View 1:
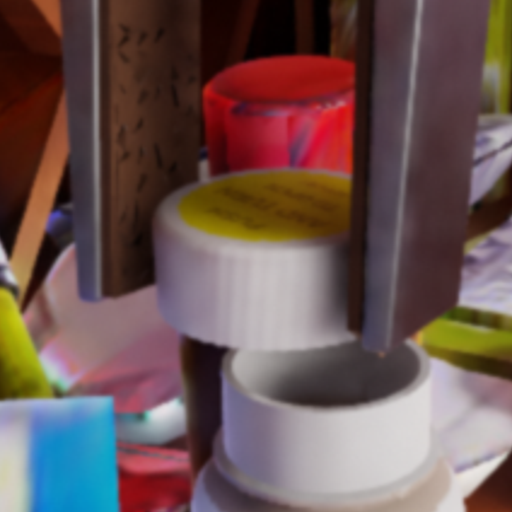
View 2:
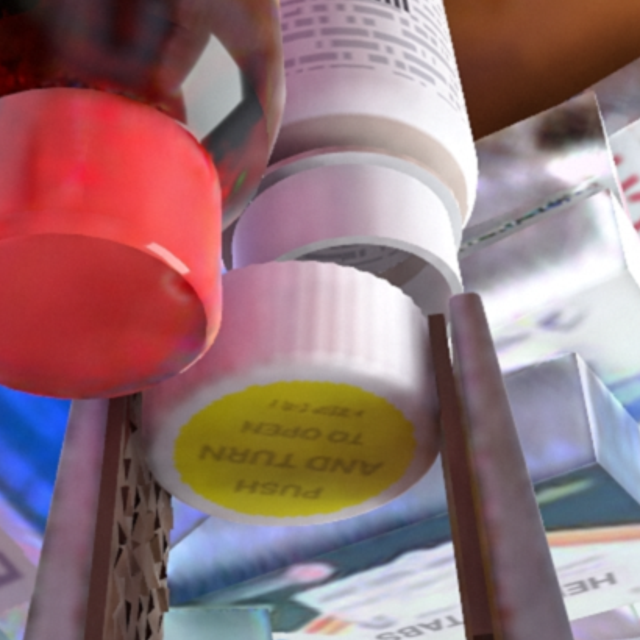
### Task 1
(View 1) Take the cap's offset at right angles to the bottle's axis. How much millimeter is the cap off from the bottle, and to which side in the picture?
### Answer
6 mm to the left

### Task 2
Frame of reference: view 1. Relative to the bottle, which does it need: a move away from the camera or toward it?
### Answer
toward

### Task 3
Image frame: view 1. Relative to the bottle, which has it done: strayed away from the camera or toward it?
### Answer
away
